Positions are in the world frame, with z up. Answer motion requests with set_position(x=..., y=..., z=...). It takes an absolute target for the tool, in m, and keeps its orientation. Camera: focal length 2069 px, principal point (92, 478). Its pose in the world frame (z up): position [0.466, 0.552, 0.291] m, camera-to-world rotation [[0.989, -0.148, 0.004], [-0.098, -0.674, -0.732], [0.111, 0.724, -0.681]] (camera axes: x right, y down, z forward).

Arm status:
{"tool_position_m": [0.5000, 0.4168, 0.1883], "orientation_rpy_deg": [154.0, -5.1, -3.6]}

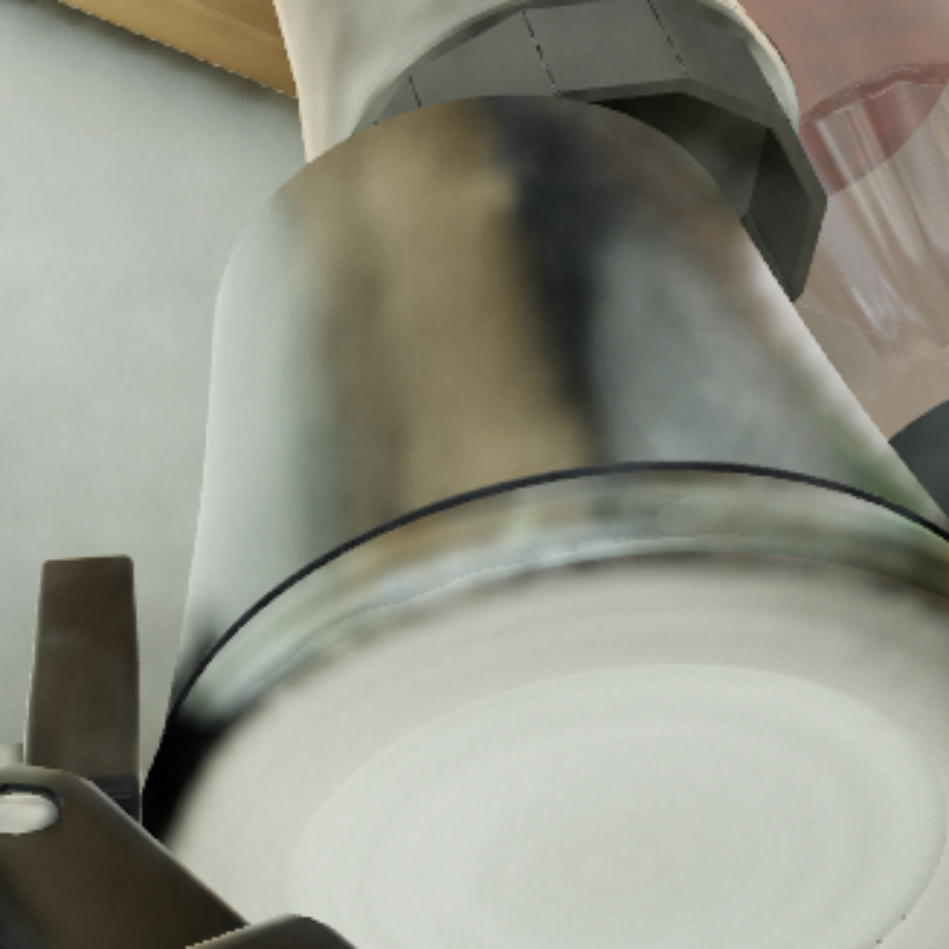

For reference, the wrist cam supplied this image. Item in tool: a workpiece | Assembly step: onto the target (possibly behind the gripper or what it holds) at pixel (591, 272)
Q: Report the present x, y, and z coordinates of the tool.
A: [0.5000, 0.4168, 0.1883]
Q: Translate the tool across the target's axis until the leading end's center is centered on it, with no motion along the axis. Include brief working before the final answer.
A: Now at [0.5000, 0.4168, 0.1883]
Move by [0.0123, -0.0018, 0.0000]
x: 0.5000 + 0.0123 = 0.5123
y: 0.4168 - 0.0018 = 0.4150
z: 0.1883 + 0.0000 = 0.1883
=> set_position(x=0.5123, y=0.4150, z=0.1883)
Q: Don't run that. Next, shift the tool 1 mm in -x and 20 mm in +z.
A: set_position(x=0.4990, y=0.4168, z=0.2083)
